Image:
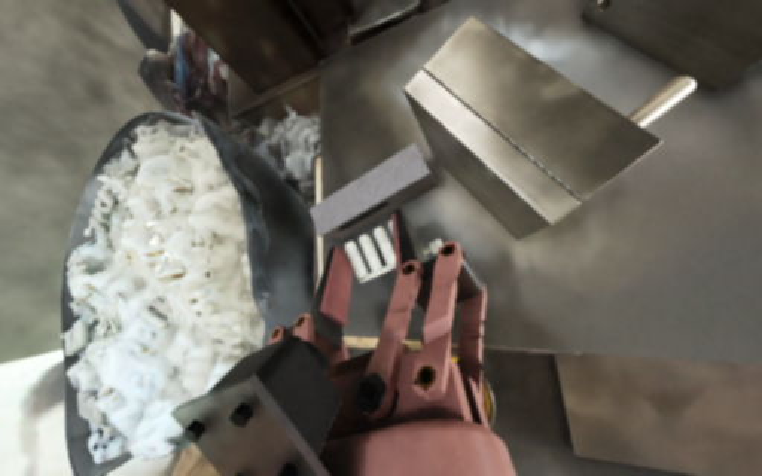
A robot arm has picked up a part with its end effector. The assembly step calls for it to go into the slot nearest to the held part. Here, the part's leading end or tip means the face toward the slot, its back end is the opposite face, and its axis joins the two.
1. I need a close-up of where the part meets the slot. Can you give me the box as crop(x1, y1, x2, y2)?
crop(280, 140, 430, 290)
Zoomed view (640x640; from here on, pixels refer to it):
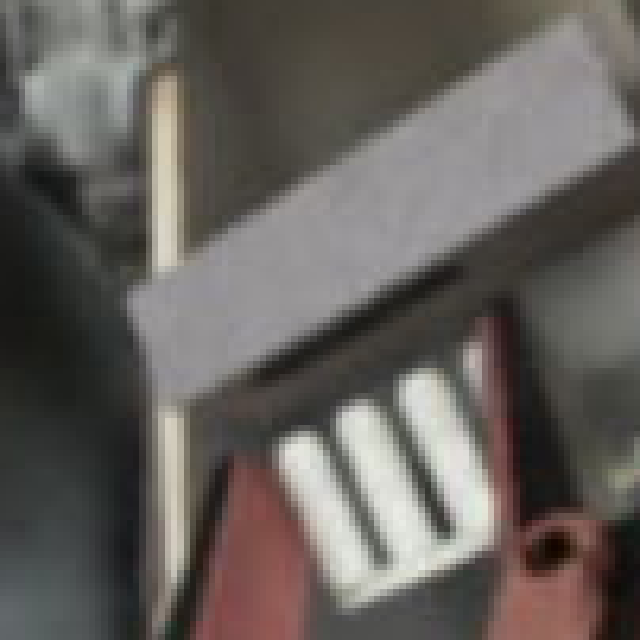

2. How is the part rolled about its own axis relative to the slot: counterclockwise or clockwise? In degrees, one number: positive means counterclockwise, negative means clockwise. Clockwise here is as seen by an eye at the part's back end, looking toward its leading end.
+1

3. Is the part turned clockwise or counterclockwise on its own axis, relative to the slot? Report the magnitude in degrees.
counterclockwise, 1 degree

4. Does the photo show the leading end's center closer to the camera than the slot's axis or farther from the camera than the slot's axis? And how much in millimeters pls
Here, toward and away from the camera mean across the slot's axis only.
Can't tell exactly from this view: probably between 33.0 mm closer and 16.0 mm closer. A closer look or another angle would help.

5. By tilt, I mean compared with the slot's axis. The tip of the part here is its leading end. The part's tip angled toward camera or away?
toward

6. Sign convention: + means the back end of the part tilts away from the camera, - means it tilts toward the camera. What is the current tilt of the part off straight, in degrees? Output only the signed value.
+4
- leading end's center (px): (384, 393)
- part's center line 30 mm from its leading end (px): (453, 552)
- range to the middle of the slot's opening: 20.0 cm
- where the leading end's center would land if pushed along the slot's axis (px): (342, 293)
